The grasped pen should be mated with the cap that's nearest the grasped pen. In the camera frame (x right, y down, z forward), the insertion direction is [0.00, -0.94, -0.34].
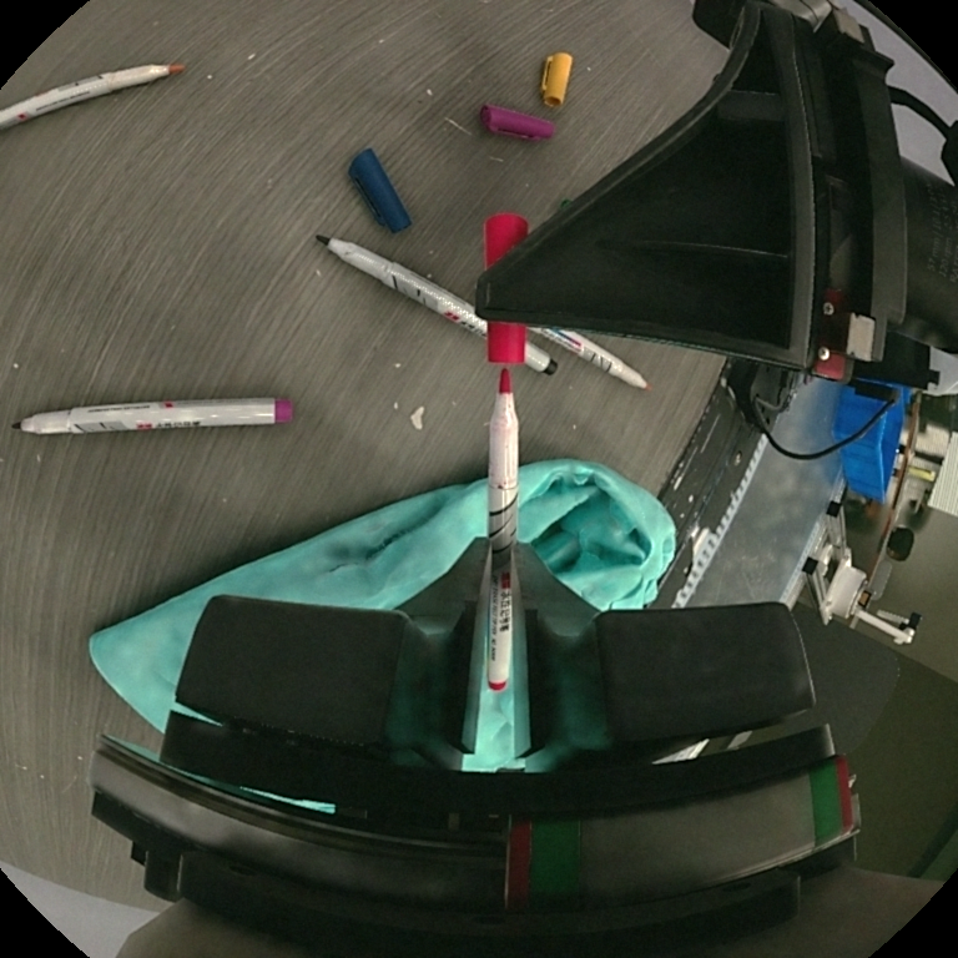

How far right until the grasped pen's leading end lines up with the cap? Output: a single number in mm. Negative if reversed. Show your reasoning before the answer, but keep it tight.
Leading end at (505, 367), cap at (506, 362)
Gap along the axis ≈ 1.7 mm
Pushed straight in, it lands at (505, 362)
Its miss has a component of 1.1 px left
Scale that way ≈ 3.54 px/mm
Offset = 1.1 / 3.54 = 0.3 mm
Answer: +0.3
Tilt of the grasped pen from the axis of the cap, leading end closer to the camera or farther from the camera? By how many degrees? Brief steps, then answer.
Leading end at (505, 367)
50 mm back along its center line: (502, 521)
If it were straight, that would be at (502, 527)
The difference has a component of 6.1 px farther from the camera
At about 1.35 px/mm, that's 6.1 / 1.35 = 4.5 mm
Its rear end leans asin(4.5 / 50) = 5° that way, so its leading end points closer to the camera
Answer: 5° closer
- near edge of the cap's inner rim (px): (506, 363)
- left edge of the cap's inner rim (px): (490, 361)
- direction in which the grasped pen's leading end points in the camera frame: [0.00, -0.91, -0.42]
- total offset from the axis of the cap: 0.3 mm
